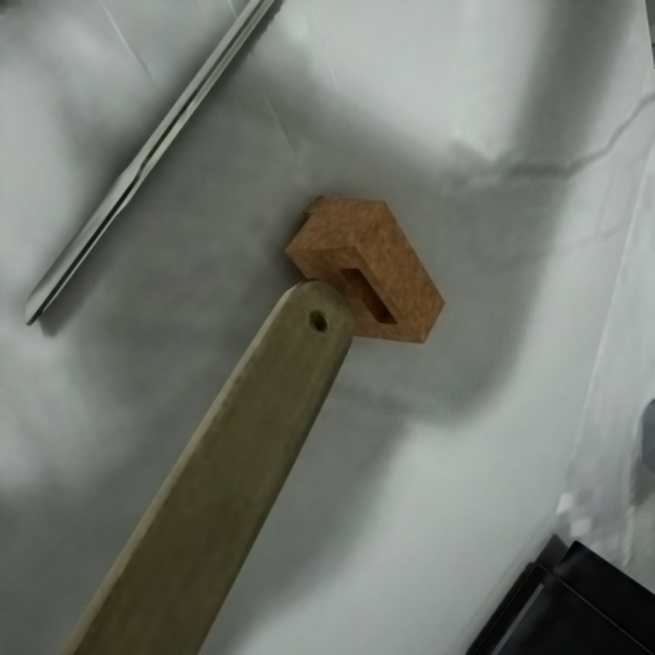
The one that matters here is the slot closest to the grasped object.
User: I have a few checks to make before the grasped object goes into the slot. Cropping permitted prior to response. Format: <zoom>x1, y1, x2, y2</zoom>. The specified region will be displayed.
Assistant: <zoom>110, 220, 430, 540</zoom>
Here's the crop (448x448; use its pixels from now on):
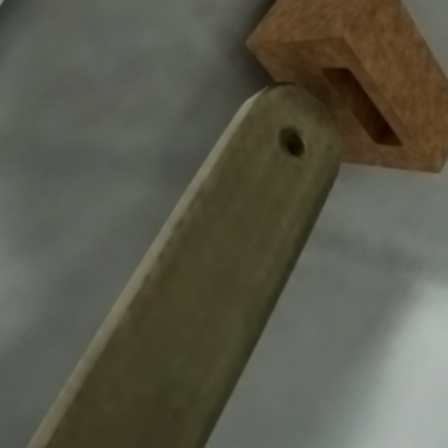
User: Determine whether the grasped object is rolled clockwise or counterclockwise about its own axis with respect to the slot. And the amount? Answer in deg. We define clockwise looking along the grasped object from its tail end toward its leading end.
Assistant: 15.9° counterclockwise
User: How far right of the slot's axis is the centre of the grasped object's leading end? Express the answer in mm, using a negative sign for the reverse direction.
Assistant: -12.1
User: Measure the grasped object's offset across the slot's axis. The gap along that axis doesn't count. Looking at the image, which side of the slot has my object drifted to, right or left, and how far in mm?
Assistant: Left, 12.1 mm
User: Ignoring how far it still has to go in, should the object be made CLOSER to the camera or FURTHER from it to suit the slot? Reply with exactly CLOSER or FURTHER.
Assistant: CLOSER
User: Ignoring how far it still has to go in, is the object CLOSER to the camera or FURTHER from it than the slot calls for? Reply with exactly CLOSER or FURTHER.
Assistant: FURTHER
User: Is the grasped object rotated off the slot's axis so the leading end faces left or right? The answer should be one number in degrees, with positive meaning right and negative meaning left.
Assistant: -3.7
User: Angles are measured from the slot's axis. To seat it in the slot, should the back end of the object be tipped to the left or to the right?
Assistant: left
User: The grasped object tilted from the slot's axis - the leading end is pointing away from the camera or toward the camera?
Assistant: away
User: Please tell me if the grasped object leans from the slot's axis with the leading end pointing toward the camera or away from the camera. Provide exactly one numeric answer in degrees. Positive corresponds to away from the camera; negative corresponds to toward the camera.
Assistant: 19.7
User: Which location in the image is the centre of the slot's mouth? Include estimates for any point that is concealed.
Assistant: (362, 108)
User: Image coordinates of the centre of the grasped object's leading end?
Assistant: (309, 105)
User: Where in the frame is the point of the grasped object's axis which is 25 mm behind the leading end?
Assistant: (273, 169)
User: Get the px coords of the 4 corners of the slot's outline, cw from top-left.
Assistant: (318, 68), (348, 67), (404, 146), (375, 144)
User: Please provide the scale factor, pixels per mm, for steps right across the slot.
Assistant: 3.9
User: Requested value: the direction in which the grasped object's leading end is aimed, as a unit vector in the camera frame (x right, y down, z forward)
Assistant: [0.34, -0.65, 0.68]
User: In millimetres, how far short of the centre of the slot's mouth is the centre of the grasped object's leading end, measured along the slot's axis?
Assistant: 5.5 mm
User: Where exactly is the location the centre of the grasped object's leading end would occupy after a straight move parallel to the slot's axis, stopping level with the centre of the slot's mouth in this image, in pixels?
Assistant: (320, 90)
